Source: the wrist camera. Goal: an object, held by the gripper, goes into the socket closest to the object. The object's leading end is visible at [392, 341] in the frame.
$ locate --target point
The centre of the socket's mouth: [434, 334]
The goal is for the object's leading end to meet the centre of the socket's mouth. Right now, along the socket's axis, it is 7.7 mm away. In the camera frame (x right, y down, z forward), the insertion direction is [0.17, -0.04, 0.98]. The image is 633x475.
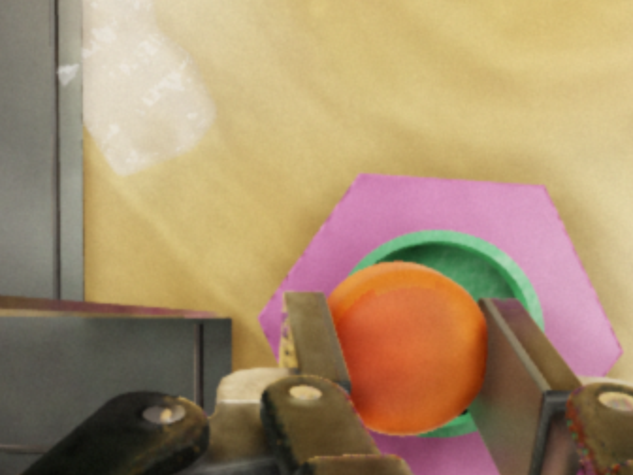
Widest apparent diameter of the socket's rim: 192 px
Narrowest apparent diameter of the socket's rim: 185 px
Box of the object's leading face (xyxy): [312, 261, 473, 417]
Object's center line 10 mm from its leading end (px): [405, 354]
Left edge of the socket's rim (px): [340, 333]
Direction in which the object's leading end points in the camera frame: [0.00, -0.22, 0.98]
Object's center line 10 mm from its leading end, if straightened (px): [395, 343]
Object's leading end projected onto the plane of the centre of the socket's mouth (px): [390, 339]

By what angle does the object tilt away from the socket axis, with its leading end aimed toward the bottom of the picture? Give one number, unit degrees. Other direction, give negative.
-10
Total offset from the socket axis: 8 mm
